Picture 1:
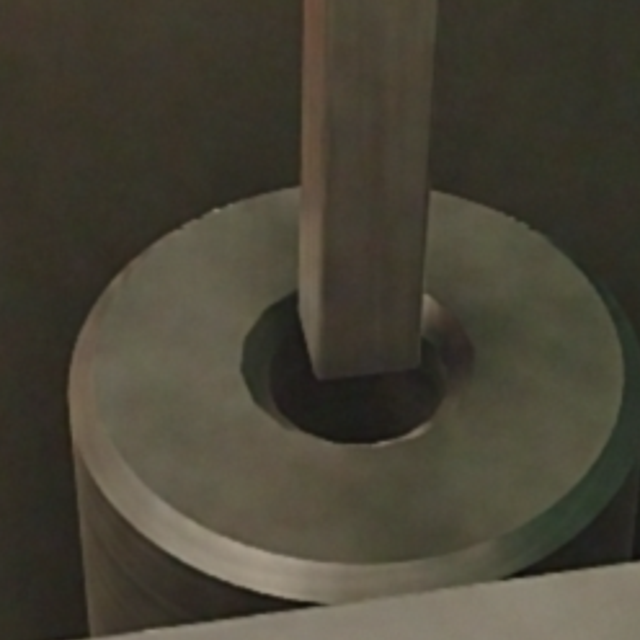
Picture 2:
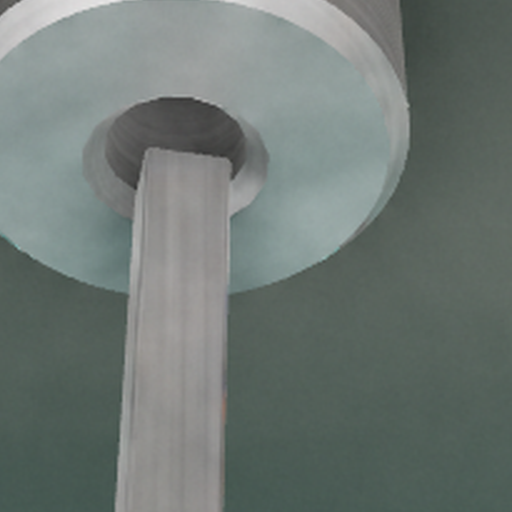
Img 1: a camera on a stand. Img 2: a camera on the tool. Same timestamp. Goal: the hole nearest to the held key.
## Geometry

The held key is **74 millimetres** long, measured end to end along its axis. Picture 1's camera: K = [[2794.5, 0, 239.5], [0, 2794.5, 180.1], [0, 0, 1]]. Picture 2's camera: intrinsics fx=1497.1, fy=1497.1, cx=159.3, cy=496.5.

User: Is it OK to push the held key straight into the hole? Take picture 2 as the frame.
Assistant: Yes. It's lined up and straight, so slide it straight in.

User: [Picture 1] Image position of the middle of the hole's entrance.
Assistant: (357, 360)

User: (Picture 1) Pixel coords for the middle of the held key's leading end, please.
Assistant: (358, 341)

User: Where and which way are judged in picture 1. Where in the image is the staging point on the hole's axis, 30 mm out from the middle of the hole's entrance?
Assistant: (360, 54)

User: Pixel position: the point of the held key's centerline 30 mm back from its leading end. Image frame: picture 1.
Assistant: (370, 35)

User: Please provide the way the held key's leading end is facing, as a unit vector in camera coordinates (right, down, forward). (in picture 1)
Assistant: [0.00, 0.73, 0.68]

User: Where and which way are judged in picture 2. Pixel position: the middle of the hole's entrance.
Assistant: (175, 165)

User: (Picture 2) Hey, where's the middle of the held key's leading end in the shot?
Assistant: (182, 177)

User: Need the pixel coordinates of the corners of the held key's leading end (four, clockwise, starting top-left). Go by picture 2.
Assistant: (146, 142), (232, 154), (216, 210), (134, 199)

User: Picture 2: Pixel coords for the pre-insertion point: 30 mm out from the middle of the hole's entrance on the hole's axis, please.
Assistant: (168, 430)

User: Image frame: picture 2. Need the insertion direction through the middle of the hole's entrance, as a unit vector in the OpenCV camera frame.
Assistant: [0.03, -0.86, 0.51]

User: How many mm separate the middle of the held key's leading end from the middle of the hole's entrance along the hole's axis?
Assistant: 1 mm

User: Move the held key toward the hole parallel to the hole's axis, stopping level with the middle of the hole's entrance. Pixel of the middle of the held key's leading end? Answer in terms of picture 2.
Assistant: (182, 167)

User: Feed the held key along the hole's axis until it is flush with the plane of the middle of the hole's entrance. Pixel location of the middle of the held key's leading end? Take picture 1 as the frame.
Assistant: (358, 353)
